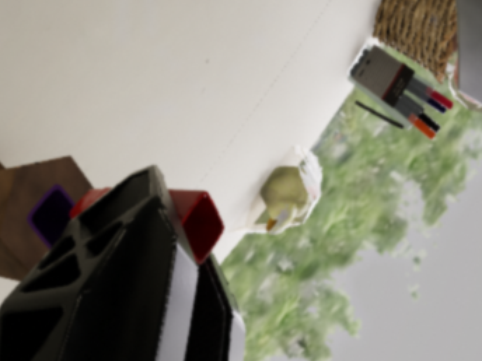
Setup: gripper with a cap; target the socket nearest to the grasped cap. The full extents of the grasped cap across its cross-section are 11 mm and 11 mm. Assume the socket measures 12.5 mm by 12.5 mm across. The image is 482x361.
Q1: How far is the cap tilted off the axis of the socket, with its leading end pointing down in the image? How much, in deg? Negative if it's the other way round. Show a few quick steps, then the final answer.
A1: Leading end at (88, 214)
30 mm back along its center line: (182, 225)
If it were straight, that would be at (188, 212)
The difference has a component of 13.3 px down in the image
At about 5.19 px/mm, that's 13.3 / 5.19 = 2.6 mm
Its back end leans asin(2.6 / 30) = 5° that way, so its leading end points up in the image
Answer: -5

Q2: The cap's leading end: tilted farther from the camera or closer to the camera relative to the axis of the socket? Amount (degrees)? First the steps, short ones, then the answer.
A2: If it were straight, the cap would be seen about 40° from end-on
It's seen about 37° from end-on
Its back end leans 40 - 37 = 3° closer to the camera, so its leading end points farther from the camera
Answer: 3 deg farther

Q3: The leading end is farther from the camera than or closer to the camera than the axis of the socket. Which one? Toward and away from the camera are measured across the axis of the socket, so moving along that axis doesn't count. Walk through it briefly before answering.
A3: Leading end at (88, 214), socket at (57, 219)
Gap along the axis ≈ 11.3 mm
Pushed straight in, it lands at (61, 215)
Its miss has a component of 4.5 px farther from the camera
Scale that way ≈ 3.07 px/mm
Offset = 4.5 / 3.07 = 1.5 mm
Answer: Farther

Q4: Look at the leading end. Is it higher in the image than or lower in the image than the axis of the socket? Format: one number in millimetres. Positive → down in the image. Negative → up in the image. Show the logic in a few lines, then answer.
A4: Leading end at (88, 214), socket at (57, 219)
Gap along the axis ≈ 11.3 mm
Pushed straight in, it lands at (61, 215)
Its miss has a component of 3.9 px up in the image
Scale that way ≈ 3.79 px/mm
Offset = 3.9 / 3.79 = 1.0 mm
Answer: -1.0

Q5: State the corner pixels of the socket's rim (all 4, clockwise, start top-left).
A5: (57, 185), (83, 219), (56, 252), (28, 218)

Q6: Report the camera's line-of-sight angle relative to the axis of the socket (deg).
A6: 36
